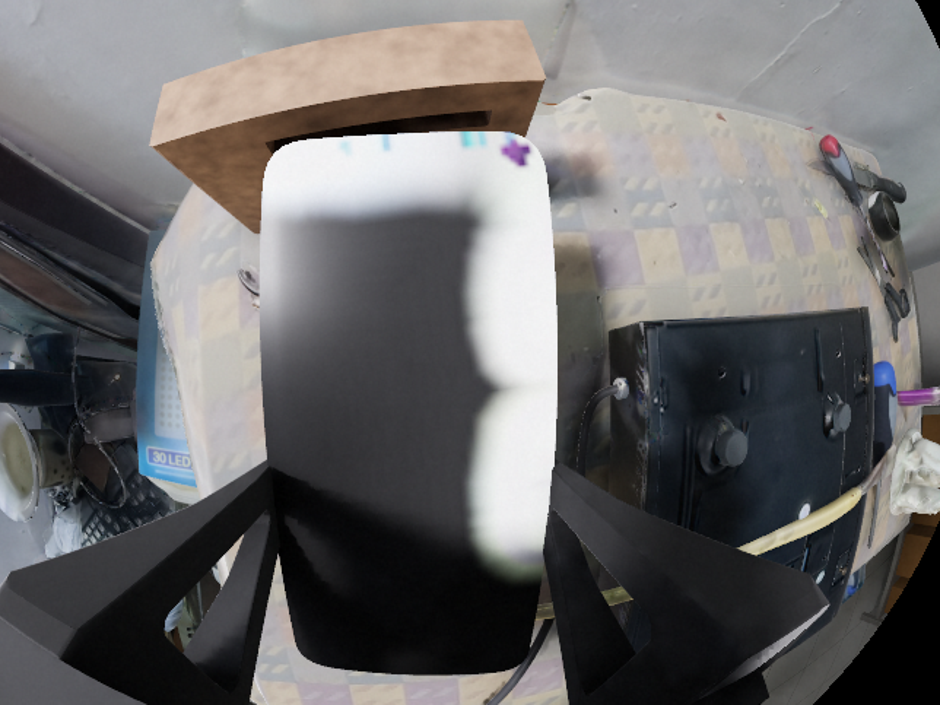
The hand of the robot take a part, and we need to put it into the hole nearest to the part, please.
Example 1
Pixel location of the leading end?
[402, 138]

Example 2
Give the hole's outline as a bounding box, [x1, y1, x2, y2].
[264, 109, 492, 155]

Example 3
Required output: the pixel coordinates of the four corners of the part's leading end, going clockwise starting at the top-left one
[283, 141], [522, 131], [516, 142], [292, 151]

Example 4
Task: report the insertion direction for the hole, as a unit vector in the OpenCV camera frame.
[-0.10, -0.97, 0.22]

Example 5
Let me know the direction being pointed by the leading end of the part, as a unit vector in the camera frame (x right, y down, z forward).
[-0.02, -1.00, 0.06]

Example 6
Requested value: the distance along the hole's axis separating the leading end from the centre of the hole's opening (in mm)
15.9 mm

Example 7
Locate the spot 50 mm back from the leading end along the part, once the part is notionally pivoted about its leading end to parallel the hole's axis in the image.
[427, 340]

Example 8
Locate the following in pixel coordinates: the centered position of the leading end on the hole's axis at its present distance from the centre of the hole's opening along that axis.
[381, 174]

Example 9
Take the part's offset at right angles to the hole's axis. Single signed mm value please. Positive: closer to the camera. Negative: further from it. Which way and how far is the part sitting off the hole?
18.0

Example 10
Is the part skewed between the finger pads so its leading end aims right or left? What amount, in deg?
Left, 0.5 deg

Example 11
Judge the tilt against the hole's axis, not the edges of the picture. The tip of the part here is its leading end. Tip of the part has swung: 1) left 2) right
2

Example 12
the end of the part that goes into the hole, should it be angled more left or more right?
left

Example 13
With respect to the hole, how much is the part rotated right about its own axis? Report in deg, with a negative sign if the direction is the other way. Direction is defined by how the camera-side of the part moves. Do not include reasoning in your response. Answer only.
+0.3

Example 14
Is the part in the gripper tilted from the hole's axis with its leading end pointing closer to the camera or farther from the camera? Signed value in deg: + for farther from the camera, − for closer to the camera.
-9.5

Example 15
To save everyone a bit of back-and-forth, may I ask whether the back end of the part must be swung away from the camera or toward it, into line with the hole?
Toward
